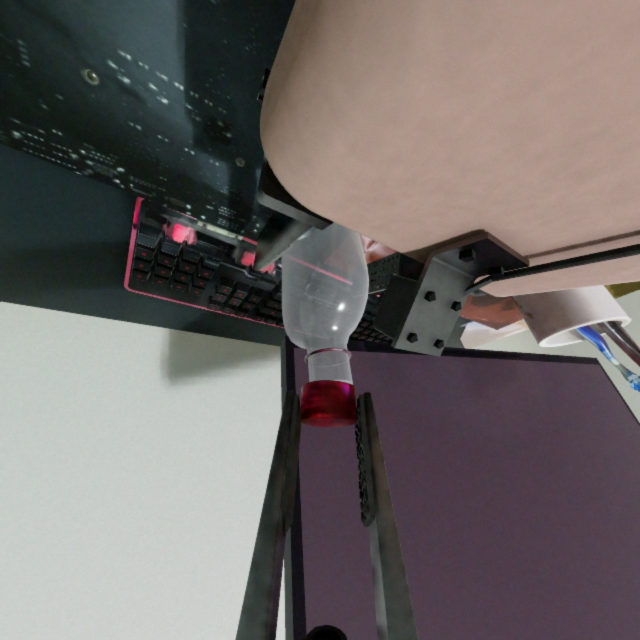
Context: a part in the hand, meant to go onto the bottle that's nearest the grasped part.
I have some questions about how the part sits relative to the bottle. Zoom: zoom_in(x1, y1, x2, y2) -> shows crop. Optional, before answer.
zoom_in(270, 350, 370, 450)
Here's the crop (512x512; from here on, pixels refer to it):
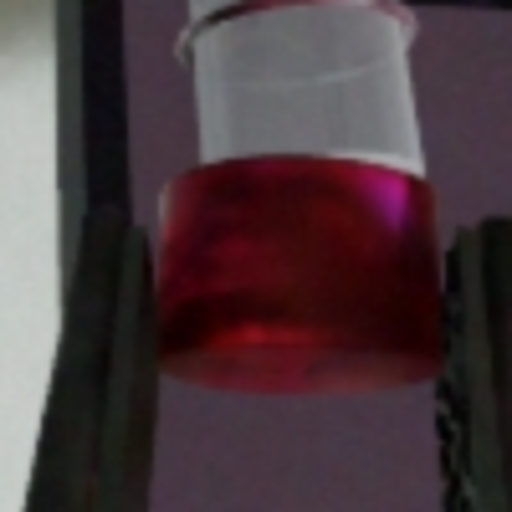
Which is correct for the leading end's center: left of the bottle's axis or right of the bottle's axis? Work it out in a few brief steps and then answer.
Leading end at (297, 198), bottle at (314, 185)
Gap along the axis ≈ 2.6 mm
Pushed straight on, it lands at (295, 174)
Its miss has a component of 17.8 px left
Scale that way ≈ 8.96 px/mm
Offset = 17.8 / 8.96 = 2.0 mm
So: Left
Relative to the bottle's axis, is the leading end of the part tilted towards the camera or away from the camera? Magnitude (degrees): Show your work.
If it were straight, the part would be seen about 76° from end-on
It's seen about 74° from end-on
Its tail end leans 76 - 74 = 2° towards the camera, so its leading end points away from the camera
So: Away, 2°
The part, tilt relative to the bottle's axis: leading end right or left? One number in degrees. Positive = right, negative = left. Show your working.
Leading end at (297, 198)
10 mm back along its center line: (298, 293)
If it were straight, that would be at (308, 293)
The difference has a component of 10.1 px left
At about 9.54 px/mm, that's 10.1 / 9.54 = 1.1 mm
Its tail end leans asin(1.1 / 10) = 6° that way, so its leading end points right
So: 6
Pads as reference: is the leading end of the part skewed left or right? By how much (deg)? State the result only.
Left, 1°
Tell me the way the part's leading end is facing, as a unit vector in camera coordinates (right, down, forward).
[0.01, -0.85, 0.52]
